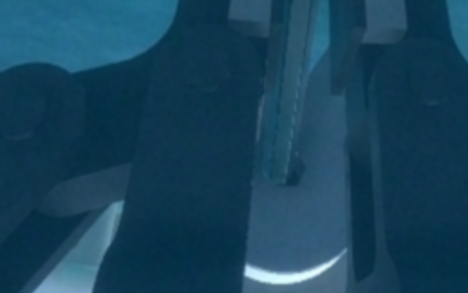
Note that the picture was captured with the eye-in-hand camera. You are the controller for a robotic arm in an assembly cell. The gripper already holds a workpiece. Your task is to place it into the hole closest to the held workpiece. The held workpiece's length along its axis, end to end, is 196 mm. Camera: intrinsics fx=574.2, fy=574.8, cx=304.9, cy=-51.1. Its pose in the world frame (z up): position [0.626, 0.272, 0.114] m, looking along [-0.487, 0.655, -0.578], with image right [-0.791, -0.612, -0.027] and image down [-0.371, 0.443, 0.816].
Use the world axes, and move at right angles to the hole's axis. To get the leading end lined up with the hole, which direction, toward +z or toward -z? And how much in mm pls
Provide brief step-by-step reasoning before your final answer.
Move to the right ≈ 2.7 mm, along [-0.84, -0.54, -0.03]
Move toward the bottom of the picture ≈ -1.5 mm, along [-0.02, -0.01, 1.00]
z: 2.7 × -0.03 + -1.5 × 1.0 = -1.6 mm
Answer: -z, 1.6 mm

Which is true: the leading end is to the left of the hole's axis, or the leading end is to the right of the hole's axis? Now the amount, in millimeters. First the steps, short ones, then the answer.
Leading end at [277, 171], hole at [286, 168]
Gap along the axis ≈ 2.2 mm
Pushed straight in, it lands at [277, 173]
Its miss has a component of 9.6 px to the left
Scale that way ≈ 3.56 px/mm
Offset = 9.6 / 3.56 = 2.7 mm
Answer: Left, 2.7 mm

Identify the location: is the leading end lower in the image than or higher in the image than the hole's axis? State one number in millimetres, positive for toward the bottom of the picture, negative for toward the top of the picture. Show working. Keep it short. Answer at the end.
Leading end at [277, 171], hole at [286, 168]
Gap along the axis ≈ 2.2 mm
Pushed straight in, it lands at [277, 173]
Its miss has a component of 5.7 px toward the bottom of the picture
Scale that way ≈ 3.71 px/mm
Offset = 5.7 / 3.71 = 1.5 mm
Answer: +1.5

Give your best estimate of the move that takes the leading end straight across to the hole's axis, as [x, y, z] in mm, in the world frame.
[-2.2, -1.4, -1.6]

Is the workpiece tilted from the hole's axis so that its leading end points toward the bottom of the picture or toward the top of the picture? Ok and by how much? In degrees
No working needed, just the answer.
Down, 15 degrees

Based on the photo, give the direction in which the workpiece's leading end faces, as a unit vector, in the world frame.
[-0.52, 0.82, 0.26]

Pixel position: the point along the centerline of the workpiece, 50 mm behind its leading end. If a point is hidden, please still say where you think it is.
[292, 54]

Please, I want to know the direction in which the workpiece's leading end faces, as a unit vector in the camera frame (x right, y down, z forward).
[-0.10, 0.76, 0.64]

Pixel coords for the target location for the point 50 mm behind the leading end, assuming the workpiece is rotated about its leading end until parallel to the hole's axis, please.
[289, 108]
